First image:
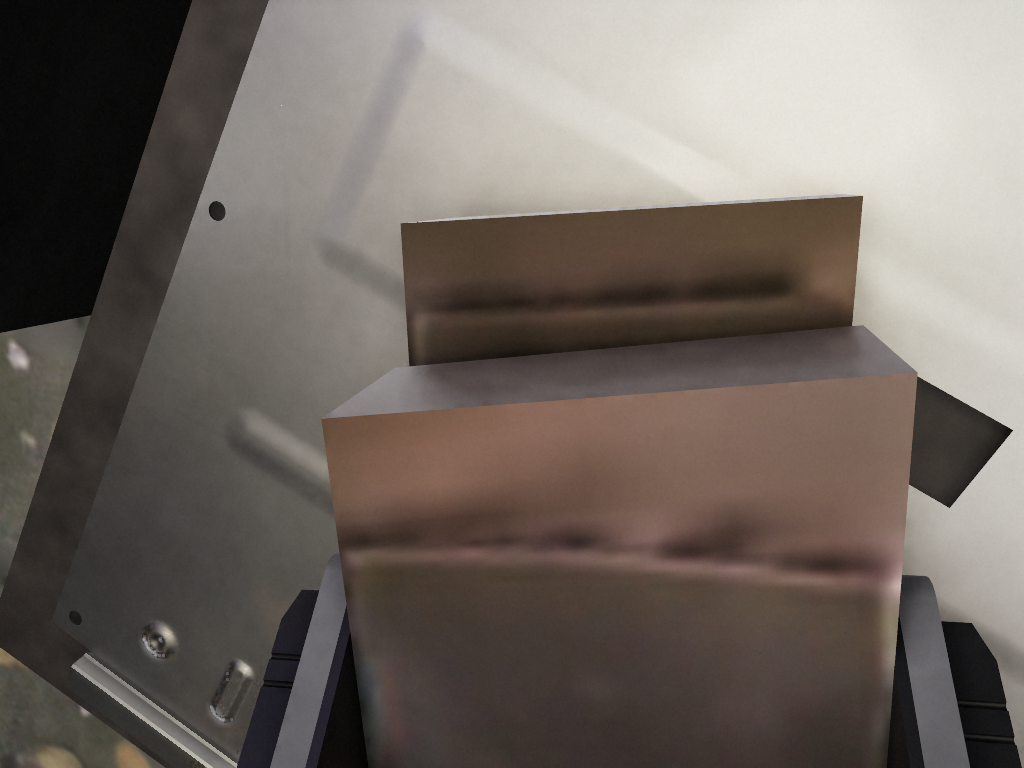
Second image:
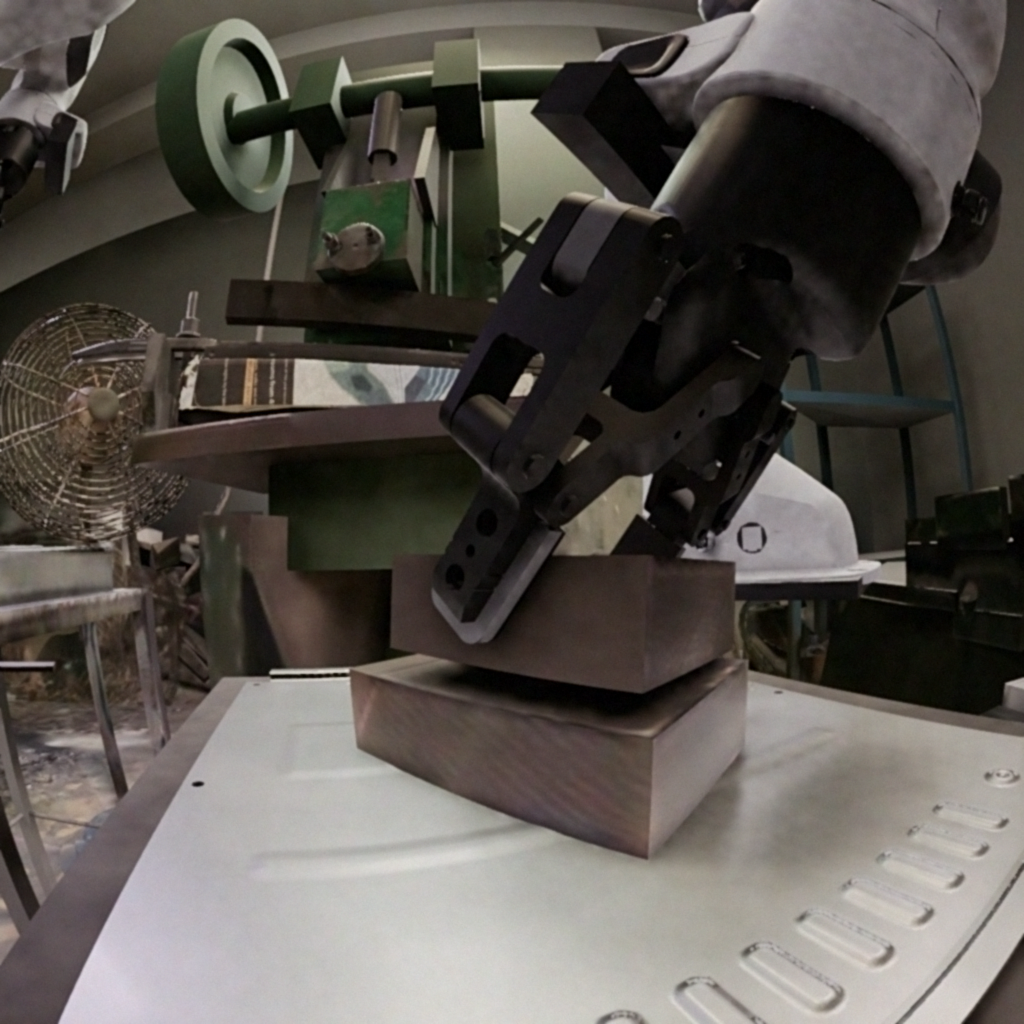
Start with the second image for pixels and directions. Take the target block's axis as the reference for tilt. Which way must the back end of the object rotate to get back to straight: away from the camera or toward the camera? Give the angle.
Toward the camera, 2.9°
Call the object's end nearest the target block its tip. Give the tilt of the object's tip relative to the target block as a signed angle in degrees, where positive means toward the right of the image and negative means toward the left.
-3.9°
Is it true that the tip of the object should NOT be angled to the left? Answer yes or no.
yes
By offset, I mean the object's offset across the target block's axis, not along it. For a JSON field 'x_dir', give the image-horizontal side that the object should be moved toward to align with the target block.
left
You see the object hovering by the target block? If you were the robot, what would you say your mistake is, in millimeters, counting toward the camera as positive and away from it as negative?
+2 mm
